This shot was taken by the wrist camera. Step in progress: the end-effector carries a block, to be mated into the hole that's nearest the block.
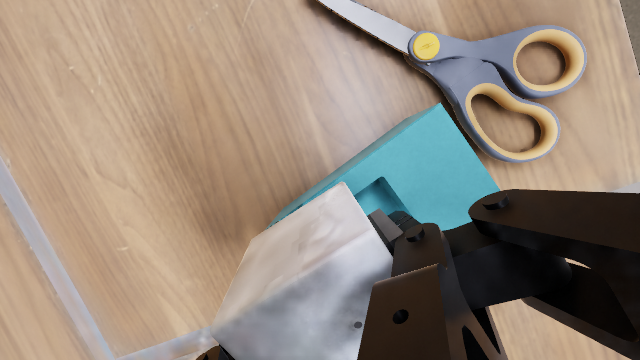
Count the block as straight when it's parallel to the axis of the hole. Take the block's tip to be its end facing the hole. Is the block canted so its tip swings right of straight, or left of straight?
Left
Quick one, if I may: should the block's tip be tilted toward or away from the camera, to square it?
Away
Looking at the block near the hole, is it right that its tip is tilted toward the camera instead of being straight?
Yes
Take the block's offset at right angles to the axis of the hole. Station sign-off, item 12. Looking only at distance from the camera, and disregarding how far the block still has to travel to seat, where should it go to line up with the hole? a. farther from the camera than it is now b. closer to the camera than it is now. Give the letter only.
a
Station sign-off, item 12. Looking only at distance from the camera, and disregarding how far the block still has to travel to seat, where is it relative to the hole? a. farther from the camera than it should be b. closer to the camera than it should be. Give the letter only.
b
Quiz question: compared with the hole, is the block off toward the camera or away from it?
Toward it
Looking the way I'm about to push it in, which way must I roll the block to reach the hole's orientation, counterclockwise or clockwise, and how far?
Counterclockwise, 4°.
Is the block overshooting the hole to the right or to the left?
left
